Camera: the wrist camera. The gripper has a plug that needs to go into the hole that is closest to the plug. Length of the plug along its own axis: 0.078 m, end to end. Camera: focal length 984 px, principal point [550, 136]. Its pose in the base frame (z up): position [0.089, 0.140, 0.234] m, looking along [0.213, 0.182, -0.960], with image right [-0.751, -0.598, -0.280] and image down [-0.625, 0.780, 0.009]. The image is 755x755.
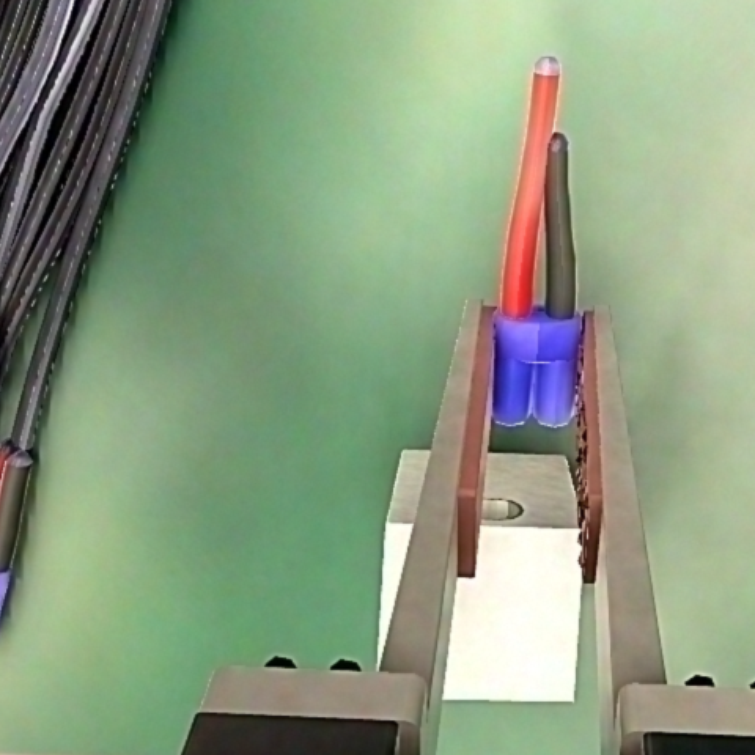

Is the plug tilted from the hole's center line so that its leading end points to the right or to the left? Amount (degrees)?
0°
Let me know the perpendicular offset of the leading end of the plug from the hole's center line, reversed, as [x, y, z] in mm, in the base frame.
[10.6, 7.4, -5.0]
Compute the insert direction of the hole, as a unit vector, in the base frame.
[-0.57, 0.82, 0.00]
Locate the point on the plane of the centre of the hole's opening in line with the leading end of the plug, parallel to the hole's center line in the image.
[524, 527]
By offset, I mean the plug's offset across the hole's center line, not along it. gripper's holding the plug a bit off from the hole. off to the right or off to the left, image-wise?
to the right
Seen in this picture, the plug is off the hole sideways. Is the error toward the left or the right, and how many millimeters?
Toward the right, 10.8 mm
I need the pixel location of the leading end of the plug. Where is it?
[531, 415]
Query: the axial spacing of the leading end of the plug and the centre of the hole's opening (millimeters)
24.0
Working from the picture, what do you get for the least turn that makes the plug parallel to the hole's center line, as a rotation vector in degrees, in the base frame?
[12, 8, 4]
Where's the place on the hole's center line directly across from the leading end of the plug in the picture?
[482, 400]
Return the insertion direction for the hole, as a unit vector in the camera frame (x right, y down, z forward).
[-0.06, 1.00, 0.03]
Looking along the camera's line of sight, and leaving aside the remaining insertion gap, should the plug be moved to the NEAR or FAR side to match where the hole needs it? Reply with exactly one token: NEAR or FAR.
FAR
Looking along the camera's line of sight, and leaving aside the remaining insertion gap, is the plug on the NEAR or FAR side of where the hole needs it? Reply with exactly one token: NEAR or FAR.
NEAR
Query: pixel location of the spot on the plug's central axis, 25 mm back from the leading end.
[538, 309]
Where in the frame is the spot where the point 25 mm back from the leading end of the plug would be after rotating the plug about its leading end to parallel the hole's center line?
[538, 299]
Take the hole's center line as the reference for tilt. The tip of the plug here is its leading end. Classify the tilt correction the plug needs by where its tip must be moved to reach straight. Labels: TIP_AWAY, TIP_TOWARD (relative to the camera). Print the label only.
TIP_TOWARD
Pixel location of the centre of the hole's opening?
[475, 508]
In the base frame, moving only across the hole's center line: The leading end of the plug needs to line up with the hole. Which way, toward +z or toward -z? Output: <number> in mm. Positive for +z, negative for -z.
-5.0
